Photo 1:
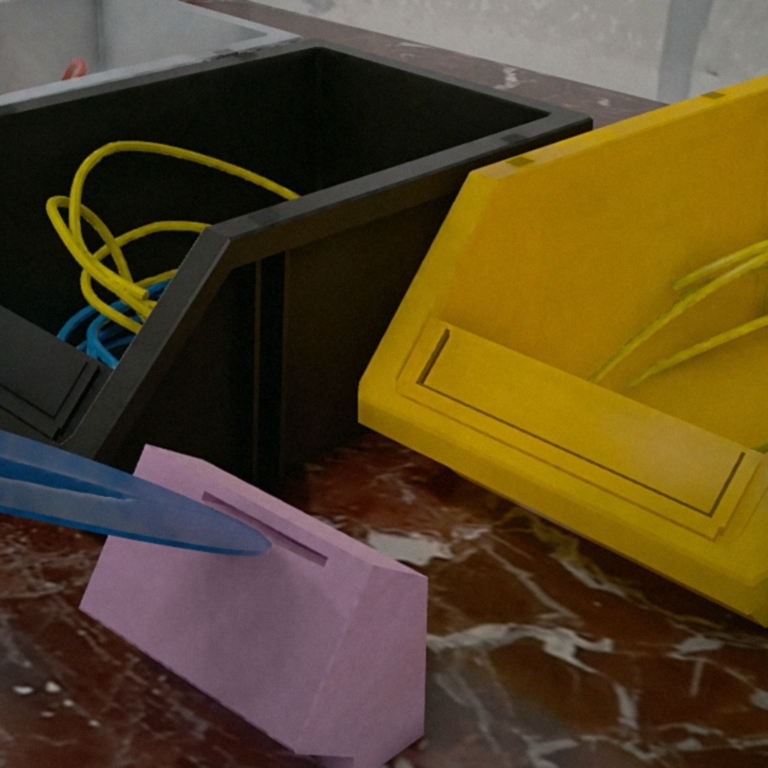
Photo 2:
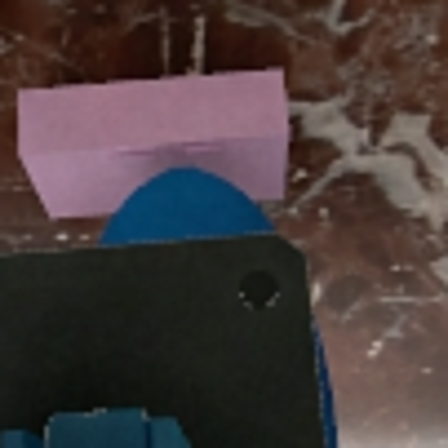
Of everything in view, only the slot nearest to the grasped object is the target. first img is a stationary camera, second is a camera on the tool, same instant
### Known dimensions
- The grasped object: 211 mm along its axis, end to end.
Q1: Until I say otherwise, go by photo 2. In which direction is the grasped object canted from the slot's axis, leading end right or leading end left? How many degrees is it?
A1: 1° right
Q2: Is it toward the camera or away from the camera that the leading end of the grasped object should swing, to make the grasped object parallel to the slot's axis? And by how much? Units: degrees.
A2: 0°
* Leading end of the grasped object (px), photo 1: (247, 527)
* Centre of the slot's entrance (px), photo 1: (261, 529)
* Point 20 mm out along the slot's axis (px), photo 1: (192, 513)
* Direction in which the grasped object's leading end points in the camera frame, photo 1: [0.58, 0.24, 0.78]
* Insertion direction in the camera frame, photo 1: [0.58, 0.23, 0.78]
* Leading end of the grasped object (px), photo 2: (182, 167)
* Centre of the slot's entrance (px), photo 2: (178, 150)
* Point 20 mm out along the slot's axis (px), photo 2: (184, 222)
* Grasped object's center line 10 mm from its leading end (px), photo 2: (184, 203)
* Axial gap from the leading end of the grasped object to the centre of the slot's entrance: 4.8 mm
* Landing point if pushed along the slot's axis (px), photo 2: (180, 150)
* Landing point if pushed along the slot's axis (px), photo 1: (262, 531)
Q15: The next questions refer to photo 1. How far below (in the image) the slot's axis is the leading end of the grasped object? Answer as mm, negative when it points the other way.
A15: 0.3
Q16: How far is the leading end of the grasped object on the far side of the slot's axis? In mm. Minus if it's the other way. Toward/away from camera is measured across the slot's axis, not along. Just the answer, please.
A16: -0.5
